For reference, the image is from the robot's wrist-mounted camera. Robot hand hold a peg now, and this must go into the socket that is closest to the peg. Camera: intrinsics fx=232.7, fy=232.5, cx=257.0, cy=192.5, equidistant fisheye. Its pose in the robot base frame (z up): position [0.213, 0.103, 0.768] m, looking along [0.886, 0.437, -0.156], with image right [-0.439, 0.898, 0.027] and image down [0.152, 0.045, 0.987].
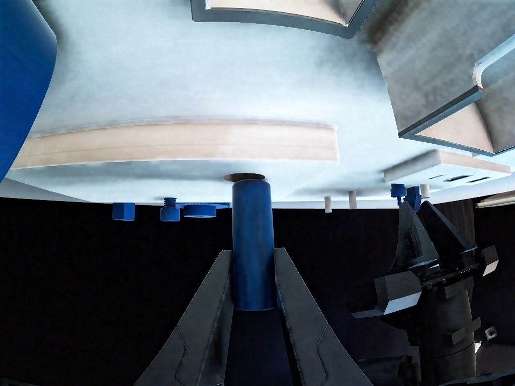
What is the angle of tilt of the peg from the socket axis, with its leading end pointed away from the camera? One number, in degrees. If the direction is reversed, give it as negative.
11
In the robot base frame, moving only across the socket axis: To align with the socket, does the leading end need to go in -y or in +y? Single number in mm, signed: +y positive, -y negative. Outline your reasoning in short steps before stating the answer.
Move right ≈ -3.0 mm, along [-0.40, 0.91, 0.00]
Move away from the camera ≈ -5.0 mm, along [0.91, 0.40, 0.00]
y: -3.0 × 0.91 + -5.0 × 0.4 = -4.7 mm
Final answer: -4.7
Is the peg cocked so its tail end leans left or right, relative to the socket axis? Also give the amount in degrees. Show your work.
Leading end at (251, 186)
30 mm back along its center line: (253, 258)
If it were straight, that would be at (253, 258)
The difference has a component of 0.4 px right
At about 2.51 px/mm, that's 0.4 / 2.51 = 0.2 mm
Its tail end leans asin(0.2 / 30) = 0° that way
Final answer: 0°
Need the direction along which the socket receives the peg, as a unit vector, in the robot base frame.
[0.00, 0.00, -1.00]
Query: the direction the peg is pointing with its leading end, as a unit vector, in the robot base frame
[0.18, 0.07, -0.98]
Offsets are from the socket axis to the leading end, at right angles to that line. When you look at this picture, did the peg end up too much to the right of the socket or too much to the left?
right
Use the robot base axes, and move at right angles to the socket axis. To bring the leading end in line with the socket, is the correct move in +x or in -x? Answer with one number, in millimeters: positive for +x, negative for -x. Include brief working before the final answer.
Move right ≈ -3.0 mm, along [-0.40, 0.91, 0.00]
Move away from the camera ≈ -5.0 mm, along [0.91, 0.40, 0.00]
x: -3.0 × -0.4 + -5.0 × 0.91 = -3.4 mm
Final answer: -3.4
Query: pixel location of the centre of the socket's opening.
(243, 178)
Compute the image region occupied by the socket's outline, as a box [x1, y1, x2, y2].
[222, 173, 264, 182]
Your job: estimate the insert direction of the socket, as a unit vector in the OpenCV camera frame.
[-0.03, -0.99, 0.16]
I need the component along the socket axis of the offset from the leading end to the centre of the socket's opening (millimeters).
2.4 mm
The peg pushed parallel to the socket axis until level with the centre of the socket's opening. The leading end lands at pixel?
(251, 180)
